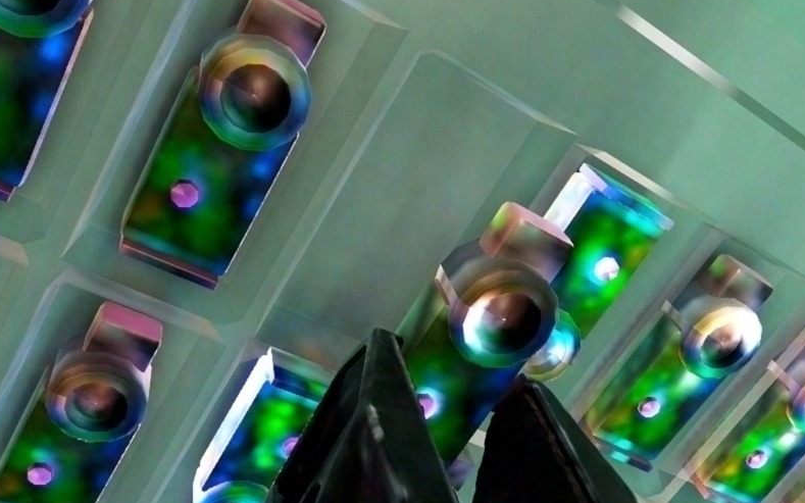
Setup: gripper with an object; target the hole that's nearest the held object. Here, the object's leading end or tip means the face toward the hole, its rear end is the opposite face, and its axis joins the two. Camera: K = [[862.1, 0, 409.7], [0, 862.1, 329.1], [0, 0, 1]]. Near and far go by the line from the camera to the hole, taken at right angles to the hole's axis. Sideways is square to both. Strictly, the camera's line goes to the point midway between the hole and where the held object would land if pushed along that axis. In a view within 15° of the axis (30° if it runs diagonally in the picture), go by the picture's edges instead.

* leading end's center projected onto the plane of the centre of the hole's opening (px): (434, 289)
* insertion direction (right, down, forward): [-0.19, -0.50, 0.84]
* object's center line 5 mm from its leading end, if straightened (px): (463, 352)
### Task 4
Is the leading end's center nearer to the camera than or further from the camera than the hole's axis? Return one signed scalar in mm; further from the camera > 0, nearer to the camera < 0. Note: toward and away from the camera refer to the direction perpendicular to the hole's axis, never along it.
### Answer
7.7
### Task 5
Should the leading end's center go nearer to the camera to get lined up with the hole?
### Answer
yes
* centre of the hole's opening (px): (412, 239)
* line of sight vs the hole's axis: 27°
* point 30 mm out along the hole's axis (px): (476, 375)
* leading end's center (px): (453, 330)
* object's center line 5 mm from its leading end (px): (464, 352)
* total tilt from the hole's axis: 0°
